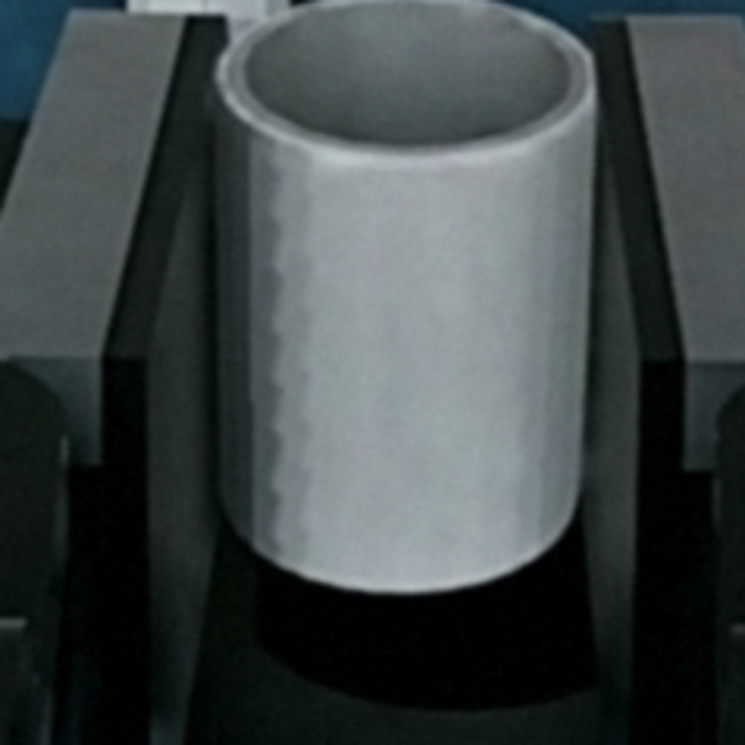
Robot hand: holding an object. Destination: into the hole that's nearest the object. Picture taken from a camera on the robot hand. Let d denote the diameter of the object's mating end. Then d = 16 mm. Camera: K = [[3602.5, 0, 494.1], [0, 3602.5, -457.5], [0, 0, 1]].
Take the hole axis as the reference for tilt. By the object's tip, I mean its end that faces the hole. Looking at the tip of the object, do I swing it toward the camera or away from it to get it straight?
Toward
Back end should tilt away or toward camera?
away
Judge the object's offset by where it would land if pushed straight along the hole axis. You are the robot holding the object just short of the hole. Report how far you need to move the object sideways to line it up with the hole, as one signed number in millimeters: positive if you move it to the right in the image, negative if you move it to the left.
+2.6 mm
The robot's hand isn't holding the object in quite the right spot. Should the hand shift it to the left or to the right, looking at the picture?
It should shift it to the right.
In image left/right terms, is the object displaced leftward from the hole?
Yes
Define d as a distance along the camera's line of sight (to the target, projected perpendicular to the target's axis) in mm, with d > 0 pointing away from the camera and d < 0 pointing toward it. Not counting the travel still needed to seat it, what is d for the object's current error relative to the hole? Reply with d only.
-8.4
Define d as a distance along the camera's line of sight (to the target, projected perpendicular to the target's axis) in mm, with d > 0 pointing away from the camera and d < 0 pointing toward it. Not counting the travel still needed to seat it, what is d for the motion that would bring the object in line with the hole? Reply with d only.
8.4
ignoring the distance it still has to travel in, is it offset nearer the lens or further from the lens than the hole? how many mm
nearer the lens, 8.4 mm
